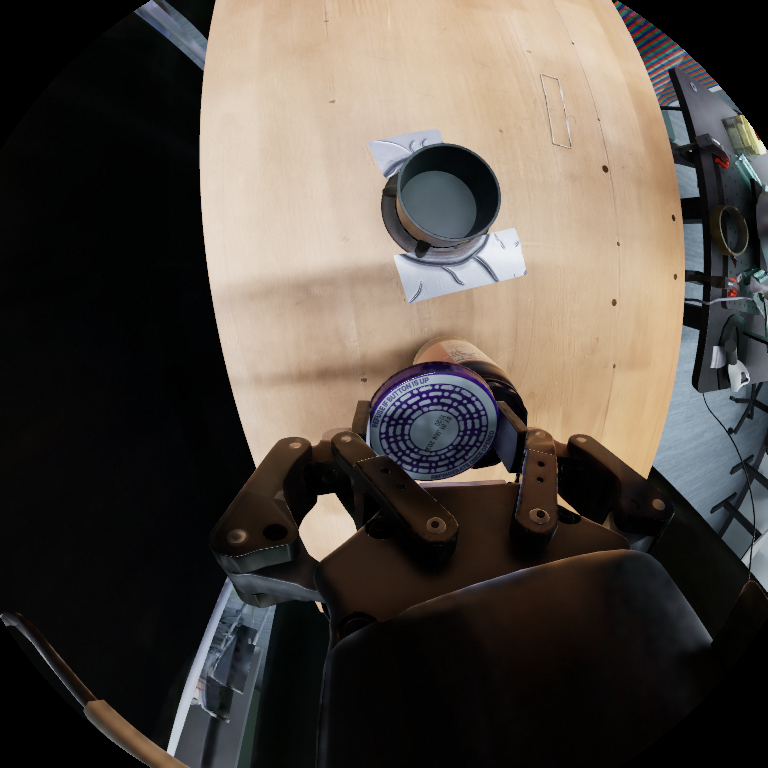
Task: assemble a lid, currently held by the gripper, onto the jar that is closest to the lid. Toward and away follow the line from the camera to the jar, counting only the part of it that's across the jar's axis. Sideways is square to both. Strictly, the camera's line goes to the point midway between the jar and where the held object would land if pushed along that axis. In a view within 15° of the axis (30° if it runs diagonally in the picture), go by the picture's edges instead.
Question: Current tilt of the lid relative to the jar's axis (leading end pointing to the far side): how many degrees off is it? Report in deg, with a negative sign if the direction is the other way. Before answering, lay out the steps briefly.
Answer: If it were straight, the lid would be seen about 29° from end-on
It's seen about 35° from end-on
Its back end leans 35 - 29 = 6° to the far side, so its leading end points to the near side
=> -6
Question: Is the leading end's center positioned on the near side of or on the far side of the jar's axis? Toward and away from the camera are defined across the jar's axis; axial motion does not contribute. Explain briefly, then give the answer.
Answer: Leading end at (432, 422), jar at (485, 430)
Gap along the axis ≈ 25.8 mm
Pushed straight on, it lands at (425, 402)
Its miss has a component of 52.6 px to the near side
Scale that way ≈ 1.44 px/mm
Offset = 52.6 / 1.44 = 36.5 mm
=> Near side
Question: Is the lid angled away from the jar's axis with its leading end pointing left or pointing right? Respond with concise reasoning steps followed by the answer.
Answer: Leading end at (432, 422)
10 mm back along its center line: (435, 433)
If it were straight, that would be at (435, 431)
The difference has a component of 1.3 px left
At about 2.09 px/mm, that's 1.3 / 2.09 = 0.6 mm
Its back end leans asin(0.6 / 10) = 3° that way, so its leading end points right
=> Right
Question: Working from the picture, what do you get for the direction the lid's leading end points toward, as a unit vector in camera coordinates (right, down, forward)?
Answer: [0.00, -0.45, 0.89]
